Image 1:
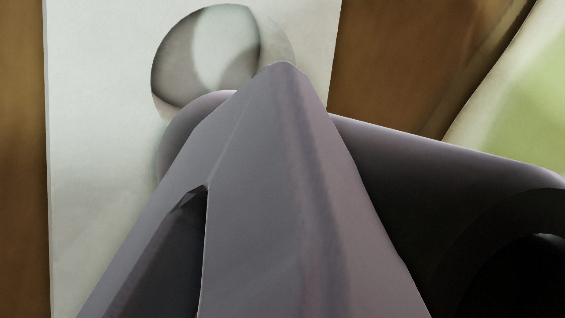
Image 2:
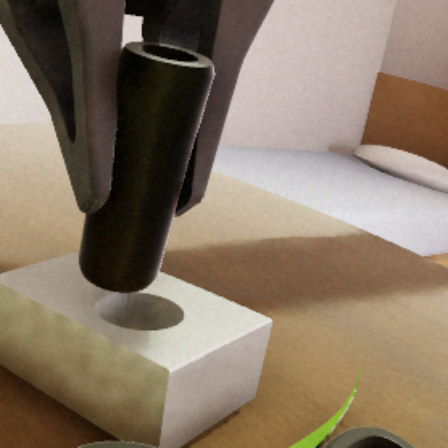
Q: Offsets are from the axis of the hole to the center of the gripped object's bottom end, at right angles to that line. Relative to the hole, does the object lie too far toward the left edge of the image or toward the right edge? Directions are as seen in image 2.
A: It lies too far toward the left edge.
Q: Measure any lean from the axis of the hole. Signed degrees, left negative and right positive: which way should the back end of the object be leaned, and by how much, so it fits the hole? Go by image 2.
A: -5°
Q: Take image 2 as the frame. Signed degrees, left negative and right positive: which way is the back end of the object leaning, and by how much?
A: +5°
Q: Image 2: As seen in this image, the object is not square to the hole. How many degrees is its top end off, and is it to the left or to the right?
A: 5 degrees, to the right
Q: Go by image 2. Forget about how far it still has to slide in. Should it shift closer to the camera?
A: Yes
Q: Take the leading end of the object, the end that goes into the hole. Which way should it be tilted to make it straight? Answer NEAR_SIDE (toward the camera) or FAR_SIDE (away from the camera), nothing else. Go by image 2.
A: NEAR_SIDE
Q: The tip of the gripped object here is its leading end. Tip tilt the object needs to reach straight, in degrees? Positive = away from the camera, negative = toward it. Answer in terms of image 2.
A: -12°
